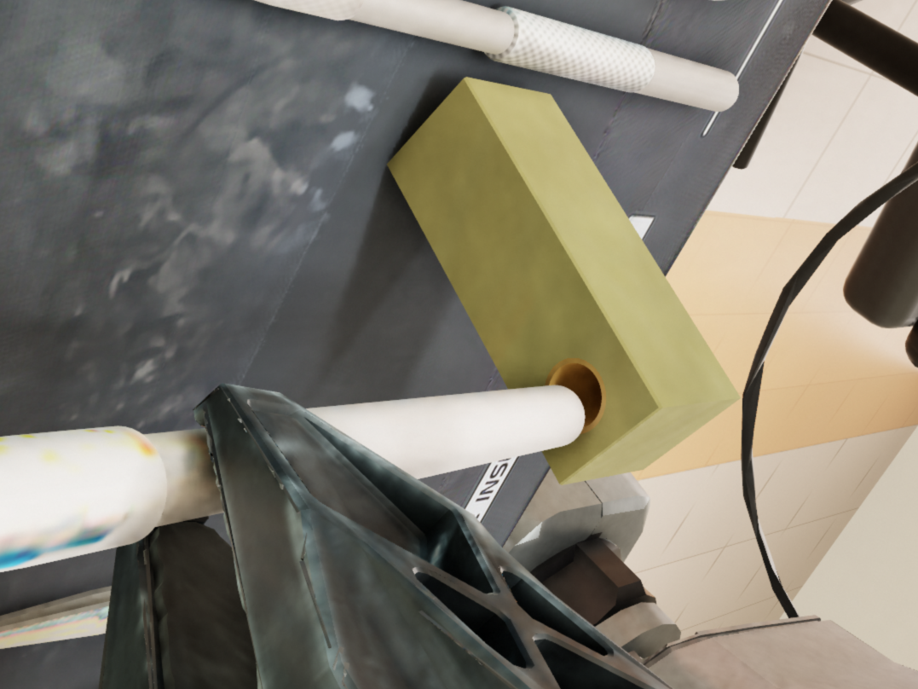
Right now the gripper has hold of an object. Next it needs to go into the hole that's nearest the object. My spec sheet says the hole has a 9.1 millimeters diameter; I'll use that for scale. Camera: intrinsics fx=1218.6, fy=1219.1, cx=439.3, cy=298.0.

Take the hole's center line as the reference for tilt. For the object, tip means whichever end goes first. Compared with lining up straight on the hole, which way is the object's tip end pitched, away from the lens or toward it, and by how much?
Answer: Away from the lens, 17°
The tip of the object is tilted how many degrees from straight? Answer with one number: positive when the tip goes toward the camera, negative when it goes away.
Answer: -17°
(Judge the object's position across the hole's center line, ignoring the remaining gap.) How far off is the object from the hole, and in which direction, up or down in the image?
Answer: 2.4 mm down
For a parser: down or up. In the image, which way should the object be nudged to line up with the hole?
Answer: up
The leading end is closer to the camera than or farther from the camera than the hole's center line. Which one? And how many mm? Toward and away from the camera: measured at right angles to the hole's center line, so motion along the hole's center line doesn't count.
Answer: Farther, 1.8 mm
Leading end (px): (556, 415)
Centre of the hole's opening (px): (574, 395)
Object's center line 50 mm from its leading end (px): (382, 443)
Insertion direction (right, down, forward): [0.67, 0.00, 0.74]
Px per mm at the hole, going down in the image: 7.3
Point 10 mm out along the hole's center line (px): (529, 400)
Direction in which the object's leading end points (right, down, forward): [0.43, 0.03, 0.90]
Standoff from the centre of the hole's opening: 2.2 mm
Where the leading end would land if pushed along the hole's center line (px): (566, 414)
